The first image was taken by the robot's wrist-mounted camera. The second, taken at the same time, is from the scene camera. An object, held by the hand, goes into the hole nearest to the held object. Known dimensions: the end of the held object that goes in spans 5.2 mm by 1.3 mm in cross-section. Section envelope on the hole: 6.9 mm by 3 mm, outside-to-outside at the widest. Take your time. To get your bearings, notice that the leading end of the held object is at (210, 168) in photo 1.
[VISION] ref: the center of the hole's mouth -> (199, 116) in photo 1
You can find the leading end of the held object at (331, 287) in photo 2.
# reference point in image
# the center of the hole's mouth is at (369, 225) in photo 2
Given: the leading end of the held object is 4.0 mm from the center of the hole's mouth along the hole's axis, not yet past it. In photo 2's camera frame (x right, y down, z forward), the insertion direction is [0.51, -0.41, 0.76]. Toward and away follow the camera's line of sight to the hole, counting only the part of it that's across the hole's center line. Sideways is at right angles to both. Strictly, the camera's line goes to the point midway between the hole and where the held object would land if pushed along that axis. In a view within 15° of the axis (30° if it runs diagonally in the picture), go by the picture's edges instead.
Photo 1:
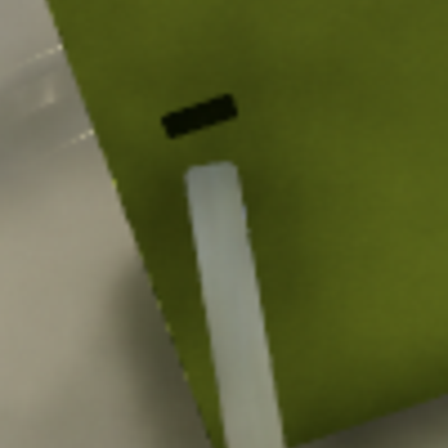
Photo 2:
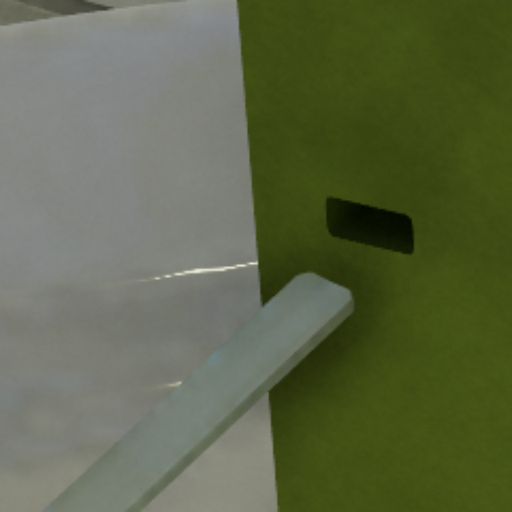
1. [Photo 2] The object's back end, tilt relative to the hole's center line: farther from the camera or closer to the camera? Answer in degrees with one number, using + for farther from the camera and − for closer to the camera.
16

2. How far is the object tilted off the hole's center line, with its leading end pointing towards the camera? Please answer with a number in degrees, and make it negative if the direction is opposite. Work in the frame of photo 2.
16

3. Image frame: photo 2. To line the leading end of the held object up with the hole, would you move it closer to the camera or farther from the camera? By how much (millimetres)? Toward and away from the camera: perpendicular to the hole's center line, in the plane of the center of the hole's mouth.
2.4 mm closer

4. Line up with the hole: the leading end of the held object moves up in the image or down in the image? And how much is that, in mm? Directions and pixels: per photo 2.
1.8 mm up

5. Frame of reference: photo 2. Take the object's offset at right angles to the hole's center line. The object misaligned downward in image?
Yes

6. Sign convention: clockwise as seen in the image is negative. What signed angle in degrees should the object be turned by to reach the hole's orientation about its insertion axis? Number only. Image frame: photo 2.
6

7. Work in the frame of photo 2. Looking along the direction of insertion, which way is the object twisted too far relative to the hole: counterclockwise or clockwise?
clockwise

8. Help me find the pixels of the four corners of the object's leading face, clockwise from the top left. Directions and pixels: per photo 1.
(183, 168), (235, 160), (237, 168), (184, 176)

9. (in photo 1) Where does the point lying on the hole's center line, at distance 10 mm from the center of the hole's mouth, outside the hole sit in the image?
(223, 183)

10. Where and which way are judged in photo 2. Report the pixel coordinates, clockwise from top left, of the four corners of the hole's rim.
(324, 195), (412, 216), (414, 256), (327, 235)

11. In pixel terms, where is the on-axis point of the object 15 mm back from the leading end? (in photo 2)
(183, 422)

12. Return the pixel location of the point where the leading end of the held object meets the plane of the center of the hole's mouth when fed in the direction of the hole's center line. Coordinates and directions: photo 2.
(364, 262)

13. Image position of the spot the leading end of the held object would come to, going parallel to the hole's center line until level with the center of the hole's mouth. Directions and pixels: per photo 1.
(201, 142)

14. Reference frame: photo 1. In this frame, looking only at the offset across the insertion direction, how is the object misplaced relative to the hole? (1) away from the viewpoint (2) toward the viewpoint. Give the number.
1
